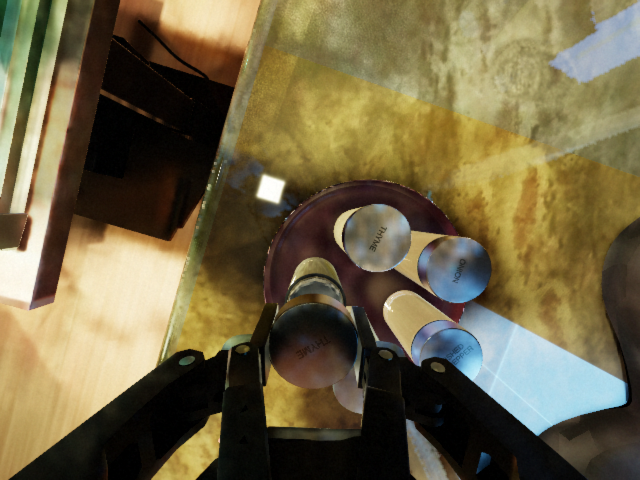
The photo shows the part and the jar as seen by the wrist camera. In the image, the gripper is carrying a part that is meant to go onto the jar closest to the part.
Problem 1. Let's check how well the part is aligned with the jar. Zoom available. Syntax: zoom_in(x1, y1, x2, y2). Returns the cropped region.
zoom_in(220, 270, 360, 410)
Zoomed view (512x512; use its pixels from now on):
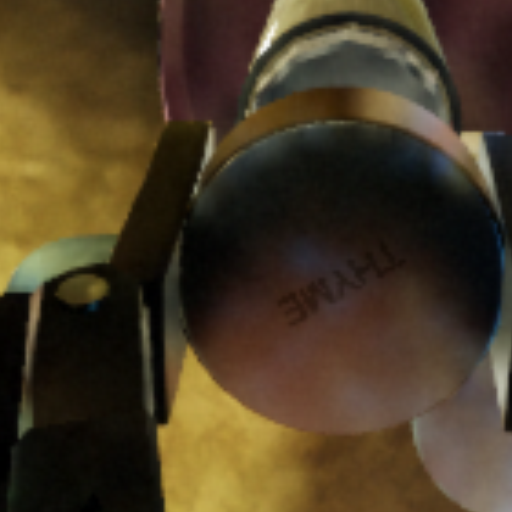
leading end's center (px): (342, 234)
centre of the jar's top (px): (349, 144)
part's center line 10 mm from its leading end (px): (340, 269)
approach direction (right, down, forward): [-0.02, -0.08, 1.00]
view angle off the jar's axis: 20.0°
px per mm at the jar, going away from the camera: 5.4
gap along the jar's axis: 35.8 mm
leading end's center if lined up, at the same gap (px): (349, 234)
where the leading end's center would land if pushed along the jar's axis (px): (343, 144)
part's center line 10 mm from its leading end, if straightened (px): (342, 268)
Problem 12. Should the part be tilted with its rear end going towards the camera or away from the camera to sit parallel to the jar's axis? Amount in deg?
towards, 0.9°
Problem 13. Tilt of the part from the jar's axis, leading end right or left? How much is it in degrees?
right, 1.0°
